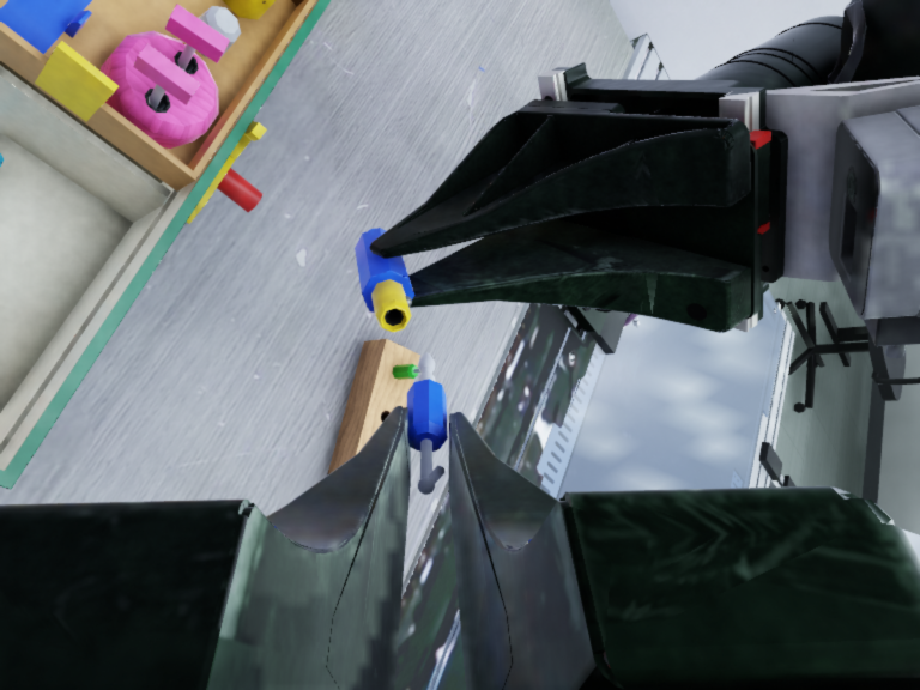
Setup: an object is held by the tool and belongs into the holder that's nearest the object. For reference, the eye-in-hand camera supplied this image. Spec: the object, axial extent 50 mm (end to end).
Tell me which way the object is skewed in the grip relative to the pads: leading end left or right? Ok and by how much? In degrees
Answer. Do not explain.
0 deg
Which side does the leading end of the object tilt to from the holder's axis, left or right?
Right
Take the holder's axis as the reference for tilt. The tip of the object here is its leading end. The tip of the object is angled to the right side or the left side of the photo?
It is angled to the right side.
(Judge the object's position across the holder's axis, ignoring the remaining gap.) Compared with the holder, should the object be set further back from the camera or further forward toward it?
Further back
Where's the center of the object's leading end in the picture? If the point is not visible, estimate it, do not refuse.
(426, 354)
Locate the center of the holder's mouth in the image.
(394, 319)
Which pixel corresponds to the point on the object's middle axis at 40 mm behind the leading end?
(426, 458)
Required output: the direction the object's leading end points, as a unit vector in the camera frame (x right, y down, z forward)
[-0.04, -0.56, 0.83]
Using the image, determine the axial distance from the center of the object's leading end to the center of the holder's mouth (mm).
33.2 mm
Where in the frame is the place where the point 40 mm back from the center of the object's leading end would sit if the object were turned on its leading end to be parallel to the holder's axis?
(451, 453)
